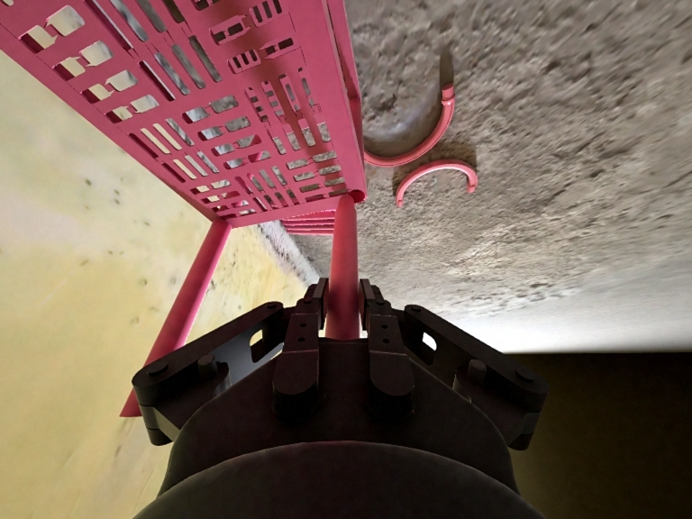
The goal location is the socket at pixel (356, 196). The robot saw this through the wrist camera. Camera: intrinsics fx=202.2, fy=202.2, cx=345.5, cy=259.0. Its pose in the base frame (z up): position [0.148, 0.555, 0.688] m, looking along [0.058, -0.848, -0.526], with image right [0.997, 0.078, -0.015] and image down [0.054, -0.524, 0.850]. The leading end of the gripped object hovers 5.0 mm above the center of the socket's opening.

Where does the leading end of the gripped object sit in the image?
(346, 201)
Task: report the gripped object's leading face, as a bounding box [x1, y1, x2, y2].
[339, 194, 353, 207]
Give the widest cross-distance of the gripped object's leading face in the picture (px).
15 px
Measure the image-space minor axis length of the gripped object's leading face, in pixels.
13 px
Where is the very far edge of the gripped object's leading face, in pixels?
(346, 207)
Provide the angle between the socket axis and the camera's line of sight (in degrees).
41°
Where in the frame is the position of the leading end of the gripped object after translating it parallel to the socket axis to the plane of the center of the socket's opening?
(346, 198)
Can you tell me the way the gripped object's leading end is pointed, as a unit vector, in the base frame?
[0.01, -0.15, -0.99]
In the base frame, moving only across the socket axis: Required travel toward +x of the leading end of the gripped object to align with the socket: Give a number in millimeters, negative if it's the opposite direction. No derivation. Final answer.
12
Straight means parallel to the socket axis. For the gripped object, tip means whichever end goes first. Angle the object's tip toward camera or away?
toward
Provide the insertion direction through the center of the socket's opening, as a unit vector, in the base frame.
[0.00, 0.00, -1.00]
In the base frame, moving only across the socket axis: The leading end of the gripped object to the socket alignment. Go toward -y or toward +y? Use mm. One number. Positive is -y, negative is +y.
-4
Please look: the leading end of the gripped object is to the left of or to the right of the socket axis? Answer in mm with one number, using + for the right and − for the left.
-12
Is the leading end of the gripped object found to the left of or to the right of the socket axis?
Left
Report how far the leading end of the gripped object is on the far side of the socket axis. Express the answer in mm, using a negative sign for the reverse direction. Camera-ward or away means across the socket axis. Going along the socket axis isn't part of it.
3
